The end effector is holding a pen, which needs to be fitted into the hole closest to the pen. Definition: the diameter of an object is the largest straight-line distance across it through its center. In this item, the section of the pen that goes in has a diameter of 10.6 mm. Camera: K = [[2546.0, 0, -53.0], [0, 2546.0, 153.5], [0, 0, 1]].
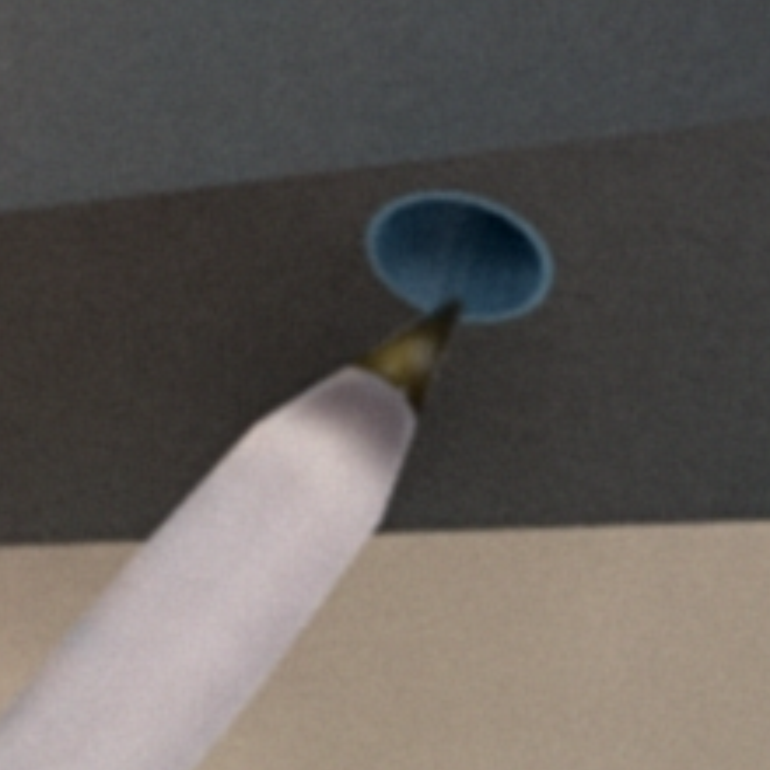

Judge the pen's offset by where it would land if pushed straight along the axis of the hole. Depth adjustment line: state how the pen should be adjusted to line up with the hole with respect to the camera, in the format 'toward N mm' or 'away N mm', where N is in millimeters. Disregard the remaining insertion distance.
away 4.3 mm

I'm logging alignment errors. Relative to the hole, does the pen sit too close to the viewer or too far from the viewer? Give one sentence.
It sits too close to the viewer.

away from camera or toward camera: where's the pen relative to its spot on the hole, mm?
toward camera, 4.3 mm

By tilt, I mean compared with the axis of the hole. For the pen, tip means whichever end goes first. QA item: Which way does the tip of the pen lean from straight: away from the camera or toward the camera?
The tip leans 6.2° toward the camera.

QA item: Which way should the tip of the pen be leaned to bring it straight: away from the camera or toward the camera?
The tip should be leaned 6.2° away from the camera.

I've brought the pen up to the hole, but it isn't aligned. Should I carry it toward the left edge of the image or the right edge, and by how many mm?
The left edge, 0.8 mm

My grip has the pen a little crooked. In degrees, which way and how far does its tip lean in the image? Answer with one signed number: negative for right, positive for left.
-18.2°

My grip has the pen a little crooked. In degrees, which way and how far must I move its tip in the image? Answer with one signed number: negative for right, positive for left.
18.2°

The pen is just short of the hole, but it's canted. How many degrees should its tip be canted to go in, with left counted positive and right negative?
+18.2°
